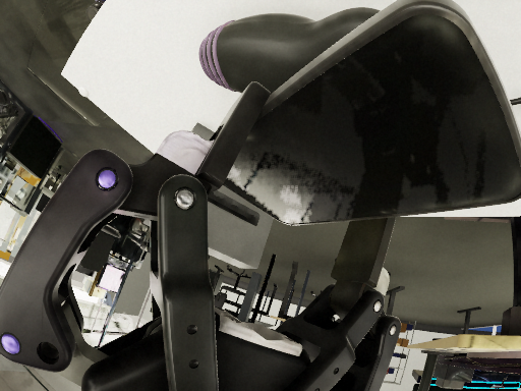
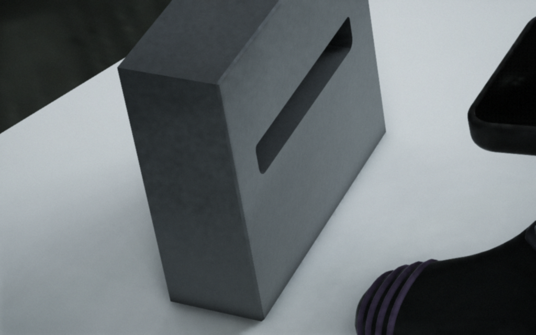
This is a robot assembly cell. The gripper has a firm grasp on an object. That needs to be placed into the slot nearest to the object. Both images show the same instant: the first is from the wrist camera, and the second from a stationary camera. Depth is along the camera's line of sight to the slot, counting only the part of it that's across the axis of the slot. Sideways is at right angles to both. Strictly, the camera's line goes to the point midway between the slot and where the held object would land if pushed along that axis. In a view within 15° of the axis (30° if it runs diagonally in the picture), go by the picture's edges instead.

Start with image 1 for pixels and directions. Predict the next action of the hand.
Tilt the object's back end 3° up in the image and 5° away from the camera, pivoting on its leading end. Turn it 4° counterclockwise, as seen from its back end. Shift the object 14.8 mm away from the camera. Then guide it straight in.
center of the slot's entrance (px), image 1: [224, 202]
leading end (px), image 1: [246, 192]
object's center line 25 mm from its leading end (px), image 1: [268, 185]
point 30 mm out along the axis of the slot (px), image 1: [241, 194]
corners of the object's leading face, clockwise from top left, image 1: [210, 158], [285, 209], [279, 223], [201, 172]
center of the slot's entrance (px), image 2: [306, 94]
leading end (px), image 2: [500, 76]
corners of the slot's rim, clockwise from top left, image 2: [349, 14], [353, 45], [260, 178], [255, 147]
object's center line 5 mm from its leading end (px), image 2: [516, 77]
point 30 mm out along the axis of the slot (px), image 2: [395, 109]
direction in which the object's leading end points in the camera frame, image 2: [-0.88, -0.08, 0.46]
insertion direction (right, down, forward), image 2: [-0.89, -0.17, 0.41]
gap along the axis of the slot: 60.9 mm
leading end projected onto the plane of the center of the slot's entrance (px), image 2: [314, 46]
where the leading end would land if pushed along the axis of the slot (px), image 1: [209, 209]

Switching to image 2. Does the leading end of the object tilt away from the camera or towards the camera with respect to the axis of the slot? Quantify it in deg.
away, 3°
